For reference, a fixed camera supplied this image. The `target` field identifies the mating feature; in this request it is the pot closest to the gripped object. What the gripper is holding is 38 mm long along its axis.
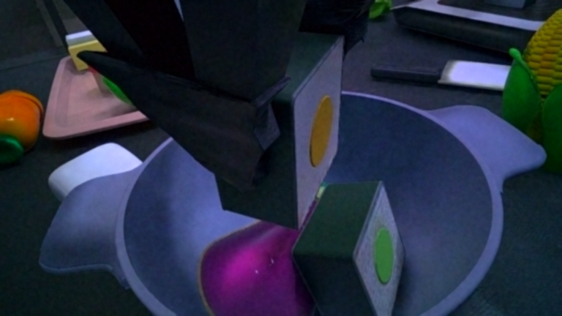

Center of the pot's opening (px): [298, 171]
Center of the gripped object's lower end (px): [286, 179]
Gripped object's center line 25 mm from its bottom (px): [281, 105]
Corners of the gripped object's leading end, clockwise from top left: [277, 138], [338, 150], [298, 235], [223, 213]
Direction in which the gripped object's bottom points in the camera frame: [0.06, 0.79, 0.61]
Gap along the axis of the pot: 5.1 mm
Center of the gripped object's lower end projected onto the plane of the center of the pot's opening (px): [287, 191]
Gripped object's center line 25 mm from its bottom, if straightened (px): [277, 104]
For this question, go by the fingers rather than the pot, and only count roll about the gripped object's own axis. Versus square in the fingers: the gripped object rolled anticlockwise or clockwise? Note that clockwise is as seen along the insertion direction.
Anticlockwise
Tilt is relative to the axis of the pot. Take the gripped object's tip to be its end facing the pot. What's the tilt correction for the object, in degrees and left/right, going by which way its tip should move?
3° right
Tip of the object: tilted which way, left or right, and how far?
3° to the left
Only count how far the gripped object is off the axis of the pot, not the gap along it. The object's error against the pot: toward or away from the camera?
Toward
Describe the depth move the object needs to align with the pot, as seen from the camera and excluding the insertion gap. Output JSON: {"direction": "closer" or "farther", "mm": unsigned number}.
{"direction": "farther", "mm": 9.4}
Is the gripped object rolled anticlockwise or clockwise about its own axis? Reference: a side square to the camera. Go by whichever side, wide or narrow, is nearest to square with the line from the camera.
Clockwise
